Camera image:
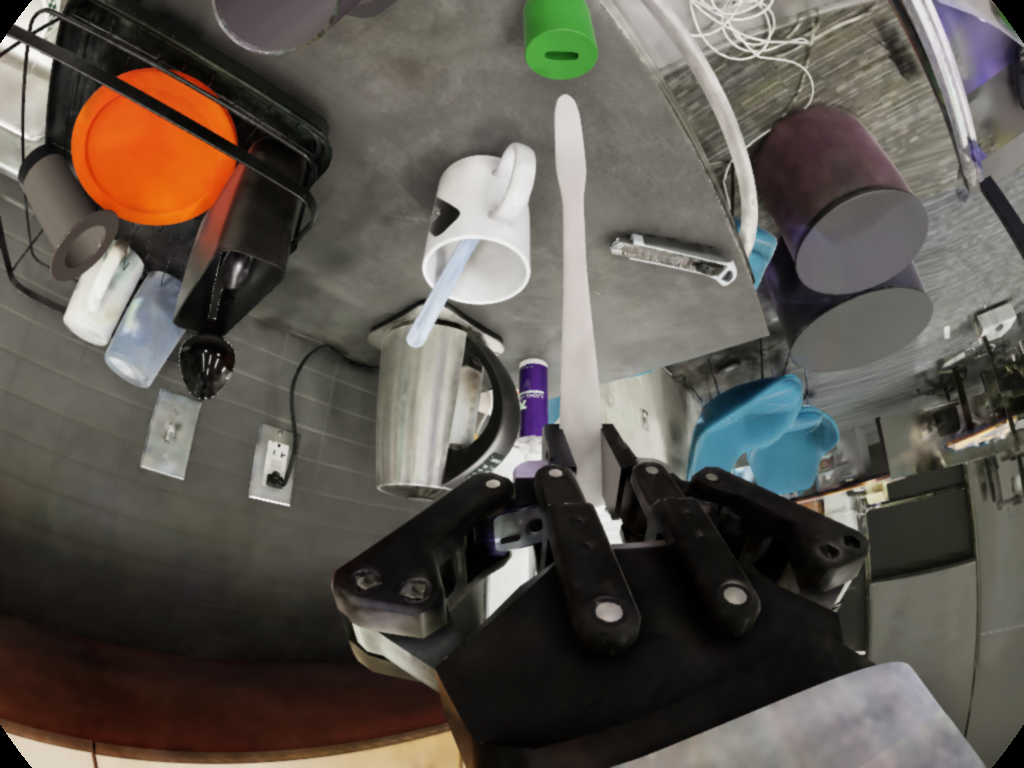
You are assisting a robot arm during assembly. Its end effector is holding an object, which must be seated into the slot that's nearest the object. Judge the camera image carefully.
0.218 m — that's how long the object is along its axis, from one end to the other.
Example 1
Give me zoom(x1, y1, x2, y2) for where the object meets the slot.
zoom(480, 20, 640, 180)
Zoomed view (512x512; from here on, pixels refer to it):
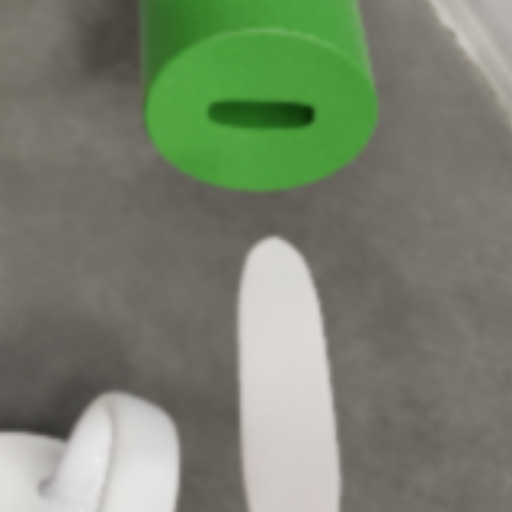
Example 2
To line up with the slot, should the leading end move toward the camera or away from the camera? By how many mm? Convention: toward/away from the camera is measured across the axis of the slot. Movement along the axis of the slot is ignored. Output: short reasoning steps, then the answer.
Leading end at [273, 241], slot at [261, 115]
Gap along the axis ≈ 32.4 mm
Pushed straight in, it lands at [262, 130]
Its miss has a component of 15.3 px away from the camera
Scale that way ≈ 3.6 px/mm
Offset = 15.3 / 3.6 = 4.2 mm
Final answer: Toward, 4.2 mm
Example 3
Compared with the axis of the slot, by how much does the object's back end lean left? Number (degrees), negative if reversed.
0
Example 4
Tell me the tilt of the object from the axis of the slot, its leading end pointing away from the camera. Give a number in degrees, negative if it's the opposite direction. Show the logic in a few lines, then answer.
If it were straight, the object would be seen about 46° from end-on
It's seen about 37° from end-on
Its back end leans 46 - 37 = 9° toward the camera, so its leading end points away from the camera
Final answer: 9
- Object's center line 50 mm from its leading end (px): [289, 424]
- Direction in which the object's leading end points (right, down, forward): [0.02, -0.97, 0.24]
